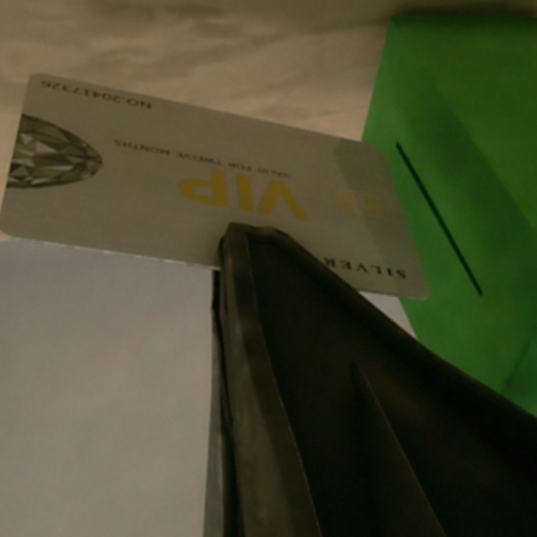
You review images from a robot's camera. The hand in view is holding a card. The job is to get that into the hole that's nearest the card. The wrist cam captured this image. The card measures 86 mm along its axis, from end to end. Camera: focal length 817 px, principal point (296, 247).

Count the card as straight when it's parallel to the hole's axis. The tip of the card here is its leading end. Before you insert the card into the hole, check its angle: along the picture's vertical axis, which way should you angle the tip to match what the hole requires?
Up
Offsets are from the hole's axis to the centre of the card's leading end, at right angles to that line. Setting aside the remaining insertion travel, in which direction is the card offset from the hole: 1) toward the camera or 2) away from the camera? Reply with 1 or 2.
1
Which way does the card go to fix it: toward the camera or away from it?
Away from the camera, 5.5 mm.
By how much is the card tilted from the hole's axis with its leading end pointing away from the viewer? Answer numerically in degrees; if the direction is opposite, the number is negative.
1
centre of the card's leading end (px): (403, 215)
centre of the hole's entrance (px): (435, 211)
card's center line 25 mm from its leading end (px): (301, 196)
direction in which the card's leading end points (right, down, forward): [0.94, 0.15, 0.30]
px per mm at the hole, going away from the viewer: 1.9
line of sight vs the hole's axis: 64 deg
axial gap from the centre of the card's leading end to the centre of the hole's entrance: 10.8 mm
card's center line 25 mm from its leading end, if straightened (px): (299, 222)
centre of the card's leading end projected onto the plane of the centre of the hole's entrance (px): (445, 212)
